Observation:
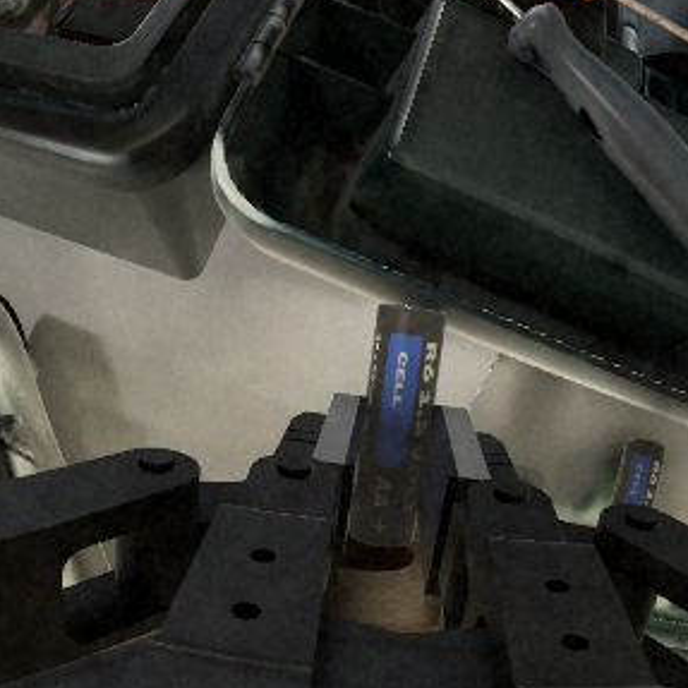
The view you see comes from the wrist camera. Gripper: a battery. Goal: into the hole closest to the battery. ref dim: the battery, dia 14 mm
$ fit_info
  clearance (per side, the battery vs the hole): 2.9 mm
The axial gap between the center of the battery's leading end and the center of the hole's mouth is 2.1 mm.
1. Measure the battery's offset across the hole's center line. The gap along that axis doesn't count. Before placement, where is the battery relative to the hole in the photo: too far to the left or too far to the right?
It's too far to the right.

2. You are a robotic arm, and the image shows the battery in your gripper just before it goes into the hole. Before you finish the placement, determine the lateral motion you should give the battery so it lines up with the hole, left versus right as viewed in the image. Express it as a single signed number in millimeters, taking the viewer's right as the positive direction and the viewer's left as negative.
-2.3 mm

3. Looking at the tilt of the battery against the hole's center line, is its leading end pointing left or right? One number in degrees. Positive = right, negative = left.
-1

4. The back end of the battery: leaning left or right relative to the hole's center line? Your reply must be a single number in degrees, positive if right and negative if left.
1
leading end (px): (379,539)
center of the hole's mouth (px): (366,552)
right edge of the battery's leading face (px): (412,544)
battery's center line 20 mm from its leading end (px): (393,449)
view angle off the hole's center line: 68°
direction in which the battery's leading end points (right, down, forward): [-0.13, 0.99, -0.09]
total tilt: 2°
